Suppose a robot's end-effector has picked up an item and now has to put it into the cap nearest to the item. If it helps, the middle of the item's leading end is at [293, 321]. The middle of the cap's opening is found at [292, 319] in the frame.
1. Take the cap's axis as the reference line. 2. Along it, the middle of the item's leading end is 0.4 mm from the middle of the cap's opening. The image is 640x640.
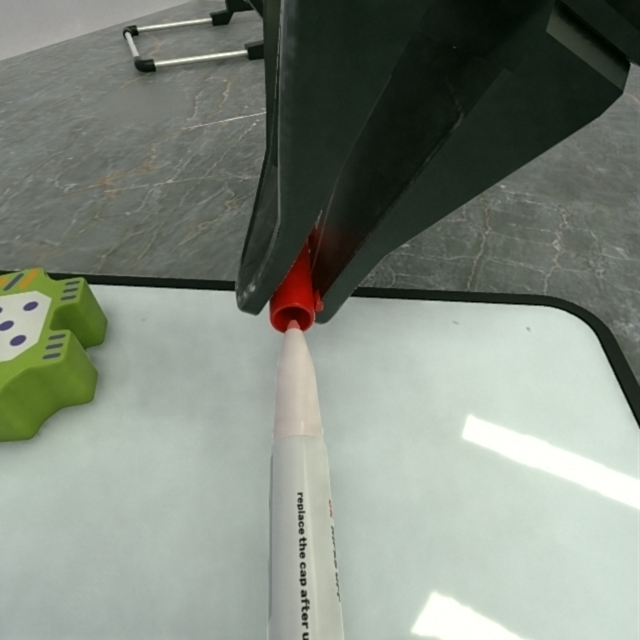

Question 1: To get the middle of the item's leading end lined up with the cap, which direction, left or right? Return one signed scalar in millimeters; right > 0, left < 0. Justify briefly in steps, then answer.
Leading end at [293, 321], cap at [292, 319]
Gap along the axis ≈ 0.4 mm
Pushed straight in, it lands at [293, 320]
Its miss has a component of 1.1 px right
Scale that way ≈ 4.29 px/mm
Offset = 1.1 / 4.29 = 0.3 mm
Answer: -0.3

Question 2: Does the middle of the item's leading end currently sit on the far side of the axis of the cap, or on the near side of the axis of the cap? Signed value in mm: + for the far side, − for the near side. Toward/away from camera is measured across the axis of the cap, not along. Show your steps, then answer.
Leading end at [293, 321], cap at [292, 319]
Gap along the axis ≈ 0.4 mm
Pushed straight in, it lands at [293, 320]
Its miss has a component of 0.5 px to the far side
Scale that way ≈ 2.94 px/mm
Offset = 0.5 / 2.94 = 0.2 mm
Answer: +0.2

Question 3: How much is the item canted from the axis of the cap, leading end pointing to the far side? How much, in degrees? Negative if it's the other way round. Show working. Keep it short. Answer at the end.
If it were straight, the item would be seen about 47° from end-on
It's seen about 44° from end-on
Its back end leans 47 - 44 = 3° to the near side, so its leading end points to the far side
Answer: +3

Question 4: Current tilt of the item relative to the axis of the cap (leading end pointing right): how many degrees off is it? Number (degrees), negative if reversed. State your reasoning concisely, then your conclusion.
Leading end at [293, 321]
50 mm back along its center line: [302, 555]
If it were straight, that would be at [307, 559]
The difference has a component of 4.4 px left
At about 6.63 px/mm, that's 4.4 / 6.63 = 0.7 mm
Its back end leans asin(0.7 / 50) = 1° that way, so its leading end points right
Answer: +1
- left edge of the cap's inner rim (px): [273, 320]
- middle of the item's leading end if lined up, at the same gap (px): [292, 321]
